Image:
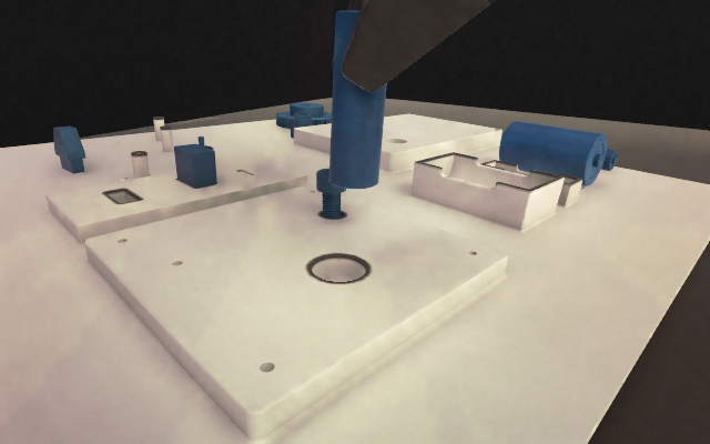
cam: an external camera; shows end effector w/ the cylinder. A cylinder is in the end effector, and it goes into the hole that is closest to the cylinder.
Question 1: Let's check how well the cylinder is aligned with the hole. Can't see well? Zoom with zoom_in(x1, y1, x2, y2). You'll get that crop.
zoom_in(210, 60, 490, 340)
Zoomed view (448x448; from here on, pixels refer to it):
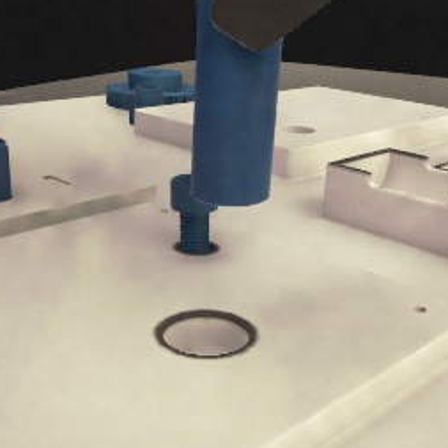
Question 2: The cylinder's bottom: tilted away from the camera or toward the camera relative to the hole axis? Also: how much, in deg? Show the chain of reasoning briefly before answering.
Bottom at [230, 197]
20 mm back along its center line: [236, 95]
If it were straight, that would be at [234, 95]
The difference has a component of 0.1 px away from the camera
At about 0.86 px/mm, that's 0.1 / 0.86 = 0.1 mm
Its back end leans asin(0.1 / 20) = 0° that way
Answer: 0°
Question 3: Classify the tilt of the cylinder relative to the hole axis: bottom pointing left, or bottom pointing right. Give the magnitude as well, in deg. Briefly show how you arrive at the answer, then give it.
Bottom at [230, 197]
20 mm back along its center line: [236, 95]
If it were straight, that would be at [234, 95]
The difference has a component of 2.1 px right
At about 5.29 px/mm, that's 2.1 / 5.29 = 0.4 mm
Its back end leans asin(0.4 / 20) = 1° that way, so its bottom points left
Answer: 1° left
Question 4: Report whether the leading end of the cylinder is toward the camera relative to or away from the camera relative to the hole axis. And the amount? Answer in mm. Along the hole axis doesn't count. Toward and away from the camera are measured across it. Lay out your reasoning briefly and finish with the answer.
Bottom at [230, 197], hole at [206, 332]
Gap along the axis ≈ 28.2 mm
Pushed straight in, it lands at [225, 323]
Its miss has a component of 9.5 px away from the camera
Scale that way ≈ 2.22 px/mm
Offset = 9.5 / 2.22 = 4.3 mm
Answer: 4.3 mm away
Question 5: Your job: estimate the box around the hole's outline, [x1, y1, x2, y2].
[163, 313, 249, 354]
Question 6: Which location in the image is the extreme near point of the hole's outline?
[205, 354]
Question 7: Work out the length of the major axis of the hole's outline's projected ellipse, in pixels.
86
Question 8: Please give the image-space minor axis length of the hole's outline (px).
41
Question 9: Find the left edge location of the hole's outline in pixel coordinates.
[162, 331]
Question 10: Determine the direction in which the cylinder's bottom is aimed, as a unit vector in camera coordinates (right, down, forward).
[-0.06, 0.93, 0.37]
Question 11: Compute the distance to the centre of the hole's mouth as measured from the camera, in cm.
14.6 cm
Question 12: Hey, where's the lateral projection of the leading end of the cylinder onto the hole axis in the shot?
[209, 203]
